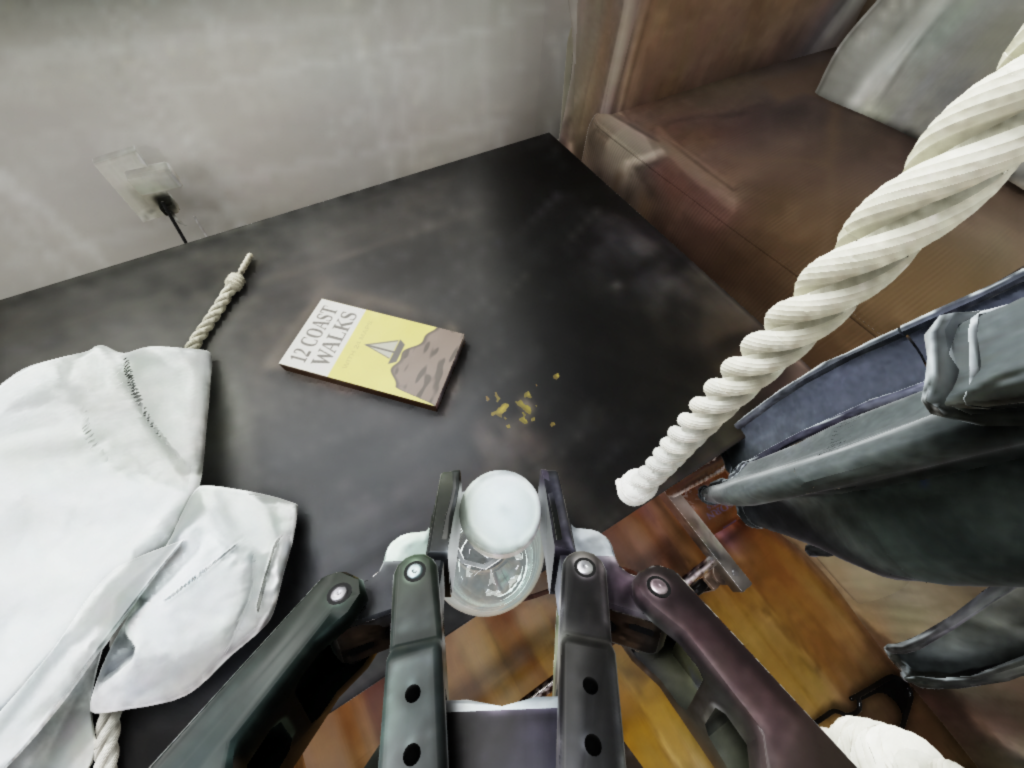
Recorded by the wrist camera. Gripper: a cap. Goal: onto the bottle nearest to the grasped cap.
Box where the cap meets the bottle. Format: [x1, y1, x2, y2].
[430, 430, 600, 600]
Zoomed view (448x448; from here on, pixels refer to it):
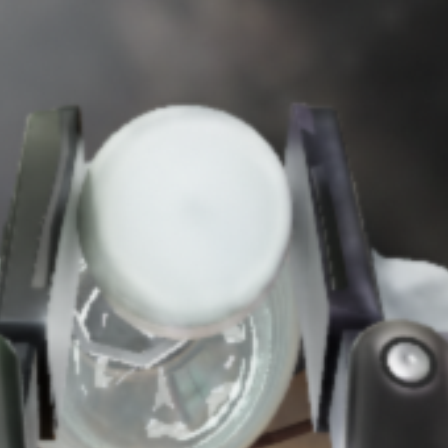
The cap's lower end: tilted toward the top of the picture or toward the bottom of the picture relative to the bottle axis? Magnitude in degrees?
down, 4°
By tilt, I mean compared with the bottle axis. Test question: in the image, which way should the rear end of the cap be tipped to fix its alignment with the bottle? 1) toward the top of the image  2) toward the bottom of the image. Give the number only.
2
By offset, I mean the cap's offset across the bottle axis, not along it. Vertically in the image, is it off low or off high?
High
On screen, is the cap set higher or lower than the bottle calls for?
higher
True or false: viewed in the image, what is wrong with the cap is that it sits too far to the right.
True
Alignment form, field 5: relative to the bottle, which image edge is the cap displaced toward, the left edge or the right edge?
Right edge
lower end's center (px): (186, 228)
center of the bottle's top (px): (133, 275)
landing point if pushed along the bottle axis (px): (186, 235)
